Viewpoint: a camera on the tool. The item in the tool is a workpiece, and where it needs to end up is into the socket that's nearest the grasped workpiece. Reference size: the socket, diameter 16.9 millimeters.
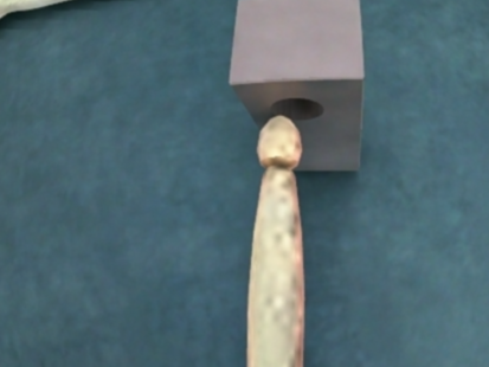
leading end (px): (280, 116)
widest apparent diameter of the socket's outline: 54 px
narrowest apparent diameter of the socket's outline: 22 px
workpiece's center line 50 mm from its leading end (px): (276, 275)
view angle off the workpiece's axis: 63°
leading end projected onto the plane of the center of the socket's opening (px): (280, 113)
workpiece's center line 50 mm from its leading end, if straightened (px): (273, 275)
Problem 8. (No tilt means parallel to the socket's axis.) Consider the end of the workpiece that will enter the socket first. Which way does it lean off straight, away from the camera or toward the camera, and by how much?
Away from the camera, 4°
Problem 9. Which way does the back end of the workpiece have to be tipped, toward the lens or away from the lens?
Away from the lens
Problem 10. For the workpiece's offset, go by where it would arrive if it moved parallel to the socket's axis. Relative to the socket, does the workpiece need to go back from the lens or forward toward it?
Forward toward the lens, 3.1 mm.
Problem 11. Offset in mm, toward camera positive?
-3.1 mm
